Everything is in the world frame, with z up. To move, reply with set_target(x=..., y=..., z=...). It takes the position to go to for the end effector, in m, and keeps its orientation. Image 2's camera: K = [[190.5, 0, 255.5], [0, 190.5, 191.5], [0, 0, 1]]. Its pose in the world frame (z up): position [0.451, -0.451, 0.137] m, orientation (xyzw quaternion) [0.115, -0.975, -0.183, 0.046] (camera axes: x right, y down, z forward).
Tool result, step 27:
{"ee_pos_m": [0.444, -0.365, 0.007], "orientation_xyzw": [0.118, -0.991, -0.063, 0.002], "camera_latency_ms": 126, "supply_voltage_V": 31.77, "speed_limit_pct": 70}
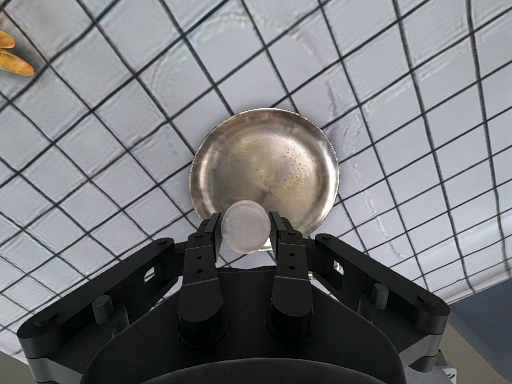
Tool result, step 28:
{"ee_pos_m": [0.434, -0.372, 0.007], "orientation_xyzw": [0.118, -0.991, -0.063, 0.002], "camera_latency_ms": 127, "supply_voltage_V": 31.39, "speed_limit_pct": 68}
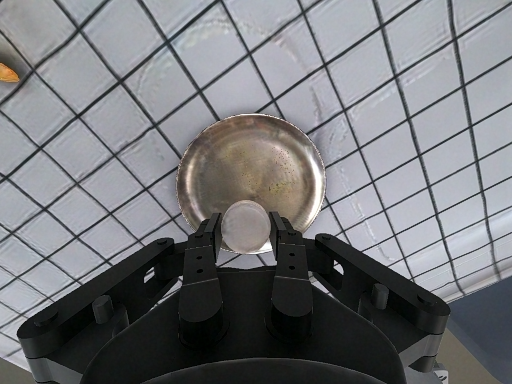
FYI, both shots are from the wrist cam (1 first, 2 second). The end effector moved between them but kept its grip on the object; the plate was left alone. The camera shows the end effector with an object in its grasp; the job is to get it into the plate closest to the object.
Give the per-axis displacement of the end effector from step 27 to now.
[-0.010, -0.007, 0.000]

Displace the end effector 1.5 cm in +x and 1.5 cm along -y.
set_target(x=0.449, y=-0.387, z=0.007)

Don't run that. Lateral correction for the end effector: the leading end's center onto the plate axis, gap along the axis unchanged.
set_target(x=0.431, y=-0.390, z=0.007)
